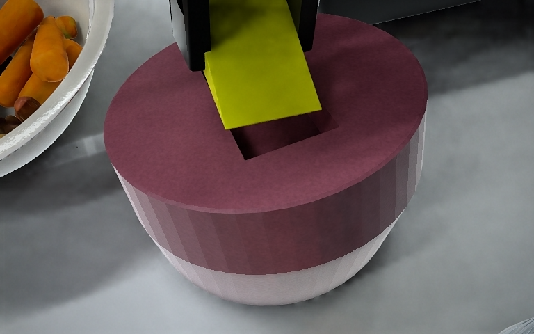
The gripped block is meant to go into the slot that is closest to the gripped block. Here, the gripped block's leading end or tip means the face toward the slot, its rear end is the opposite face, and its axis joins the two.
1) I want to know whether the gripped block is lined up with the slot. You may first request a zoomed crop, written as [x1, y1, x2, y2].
[130, 0, 410, 280]
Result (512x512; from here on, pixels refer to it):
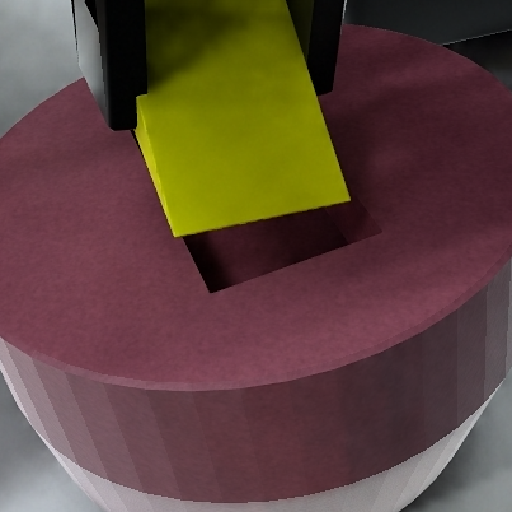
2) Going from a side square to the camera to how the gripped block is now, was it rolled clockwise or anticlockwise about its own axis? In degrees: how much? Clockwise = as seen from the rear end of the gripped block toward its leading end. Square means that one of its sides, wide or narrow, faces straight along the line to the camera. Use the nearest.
17.1 deg anticlockwise
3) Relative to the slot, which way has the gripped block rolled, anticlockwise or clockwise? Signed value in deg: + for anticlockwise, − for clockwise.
-1.5
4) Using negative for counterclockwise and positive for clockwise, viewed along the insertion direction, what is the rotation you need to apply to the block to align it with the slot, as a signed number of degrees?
-1.5°
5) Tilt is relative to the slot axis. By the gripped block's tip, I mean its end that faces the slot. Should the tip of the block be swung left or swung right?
It should be swung right.
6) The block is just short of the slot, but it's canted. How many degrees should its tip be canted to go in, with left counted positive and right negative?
-9.9°
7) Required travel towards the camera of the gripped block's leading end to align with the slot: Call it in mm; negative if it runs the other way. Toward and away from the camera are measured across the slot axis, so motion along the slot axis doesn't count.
2.4
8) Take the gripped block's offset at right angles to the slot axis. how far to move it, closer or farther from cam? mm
closer, 2.4 mm
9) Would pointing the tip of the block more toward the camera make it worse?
No
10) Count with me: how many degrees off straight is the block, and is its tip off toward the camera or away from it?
8.2 degrees, away from the camera.
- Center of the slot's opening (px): [238, 165]
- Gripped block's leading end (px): [210, 102]
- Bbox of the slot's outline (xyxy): [121, 67, 385, 293]
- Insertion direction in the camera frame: [0.15, 0.72, 0.68]
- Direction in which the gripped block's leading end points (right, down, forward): [-0.04, 0.64, 0.77]
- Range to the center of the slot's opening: 18.1 cm
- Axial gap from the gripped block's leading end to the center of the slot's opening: 12.7 mm
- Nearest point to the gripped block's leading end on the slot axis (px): [227, 106]
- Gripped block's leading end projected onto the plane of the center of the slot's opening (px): [222, 161]
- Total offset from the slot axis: 3.7 mm
